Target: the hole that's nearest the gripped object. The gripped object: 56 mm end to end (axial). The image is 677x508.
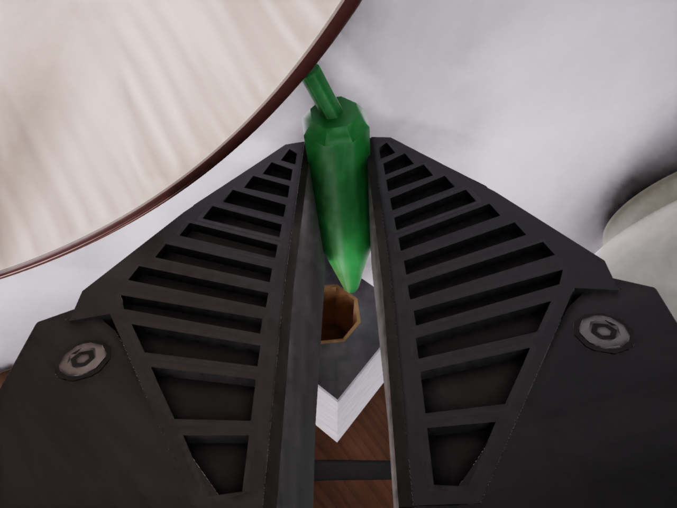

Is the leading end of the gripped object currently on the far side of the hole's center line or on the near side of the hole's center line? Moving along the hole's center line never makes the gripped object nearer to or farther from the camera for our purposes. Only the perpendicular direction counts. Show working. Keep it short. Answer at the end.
Leading end at (351, 288), hole at (327, 313)
Gap along the axis ≈ 3.9 mm
Pushed straight in, it lands at (350, 296)
Its miss has a component of 17.6 px to the far side
Scale that way ≈ 4.08 px/mm
Offset = 17.6 / 4.08 = 4.3 mm
Answer: Far side

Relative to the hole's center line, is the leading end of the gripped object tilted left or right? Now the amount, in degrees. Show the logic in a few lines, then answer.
Leading end at (351, 288)
50 mm back along its center line: (333, 101)
If it were straight, that would be at (360, 126)
The difference has a component of 27.2 px left
At about 6.91 px/mm, that's 27.2 / 6.91 = 3.9 mm
Its rear end leans asin(3.9 / 50) = 4° that way, so its leading end points right
Answer: Right, 4°

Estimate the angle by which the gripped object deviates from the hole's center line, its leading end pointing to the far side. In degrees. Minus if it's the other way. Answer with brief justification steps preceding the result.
If it were straight, the gripped object would be seen about 27° from end-on
It's seen about 34° from end-on
Its rear end leans 34 - 27 = 7° to the far side, so its leading end points to the near side
Answer: -7
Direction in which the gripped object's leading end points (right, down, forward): [0.07, 0.60, 0.80]
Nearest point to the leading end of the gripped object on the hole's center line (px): (327, 305)
